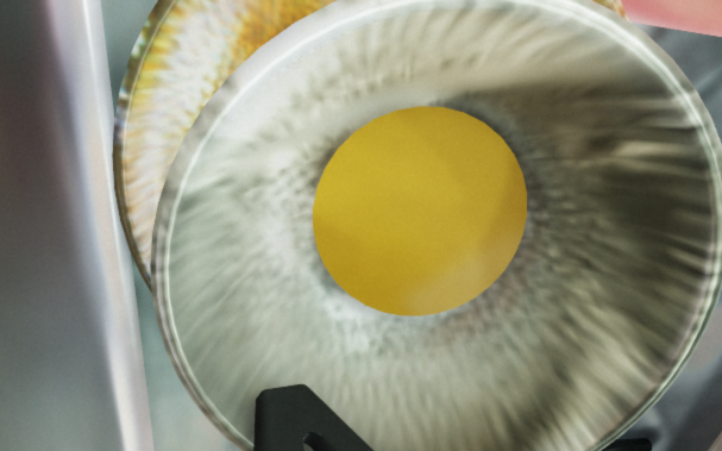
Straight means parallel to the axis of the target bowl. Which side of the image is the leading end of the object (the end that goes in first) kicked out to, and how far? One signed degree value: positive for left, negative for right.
-6°
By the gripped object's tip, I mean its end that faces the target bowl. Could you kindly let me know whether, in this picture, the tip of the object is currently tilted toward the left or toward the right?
The tip is tilted toward the right.
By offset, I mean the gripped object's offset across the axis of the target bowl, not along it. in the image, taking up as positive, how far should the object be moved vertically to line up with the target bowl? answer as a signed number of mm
+2.4 mm
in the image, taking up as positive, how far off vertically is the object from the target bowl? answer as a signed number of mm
-2.4 mm
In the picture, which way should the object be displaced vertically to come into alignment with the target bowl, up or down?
Up
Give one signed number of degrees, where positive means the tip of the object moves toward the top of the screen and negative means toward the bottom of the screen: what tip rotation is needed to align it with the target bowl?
4
